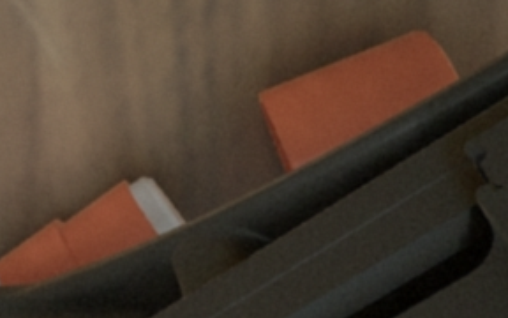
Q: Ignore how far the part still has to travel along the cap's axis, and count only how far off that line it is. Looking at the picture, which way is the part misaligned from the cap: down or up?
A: Down

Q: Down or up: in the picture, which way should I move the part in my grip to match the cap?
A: up

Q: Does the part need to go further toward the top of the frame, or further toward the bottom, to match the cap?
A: Further toward the top

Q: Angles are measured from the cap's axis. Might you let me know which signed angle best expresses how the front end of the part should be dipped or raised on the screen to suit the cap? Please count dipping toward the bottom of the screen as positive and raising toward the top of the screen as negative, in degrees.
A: +14°

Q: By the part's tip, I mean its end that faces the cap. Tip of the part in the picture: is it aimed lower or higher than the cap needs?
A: higher
